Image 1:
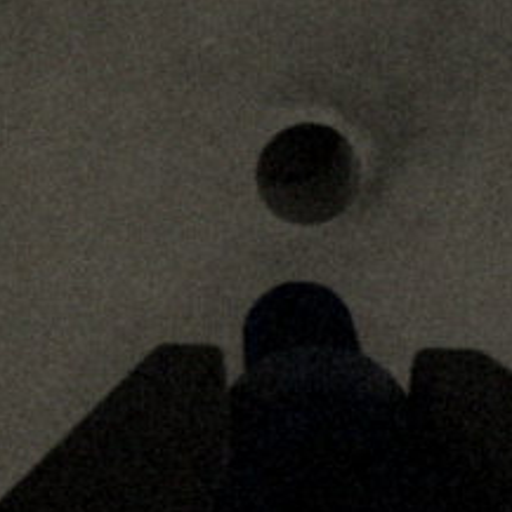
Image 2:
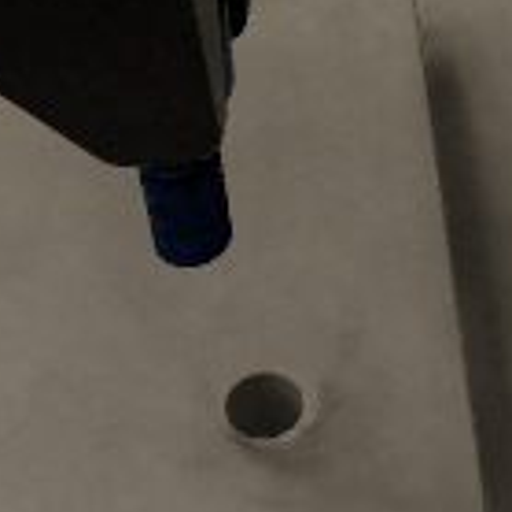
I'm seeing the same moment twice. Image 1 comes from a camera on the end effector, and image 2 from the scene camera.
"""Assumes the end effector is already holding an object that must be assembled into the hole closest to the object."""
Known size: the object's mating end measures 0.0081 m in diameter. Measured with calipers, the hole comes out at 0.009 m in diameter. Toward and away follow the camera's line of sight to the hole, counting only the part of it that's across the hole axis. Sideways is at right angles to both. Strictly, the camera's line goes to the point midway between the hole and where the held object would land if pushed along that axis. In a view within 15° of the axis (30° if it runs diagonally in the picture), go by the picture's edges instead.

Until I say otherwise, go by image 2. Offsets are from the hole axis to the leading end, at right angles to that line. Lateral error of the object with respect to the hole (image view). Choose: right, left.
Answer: Left

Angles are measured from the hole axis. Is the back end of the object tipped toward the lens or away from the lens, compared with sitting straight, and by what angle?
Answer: Away from the lens, 3°

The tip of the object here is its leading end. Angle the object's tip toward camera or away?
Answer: away

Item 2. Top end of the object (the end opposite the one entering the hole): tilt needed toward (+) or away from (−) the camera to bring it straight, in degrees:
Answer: 3°

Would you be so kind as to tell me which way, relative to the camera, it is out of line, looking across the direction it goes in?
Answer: Away from the camera

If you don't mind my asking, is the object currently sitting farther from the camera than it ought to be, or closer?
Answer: farther

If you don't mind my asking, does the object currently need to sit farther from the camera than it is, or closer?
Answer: closer
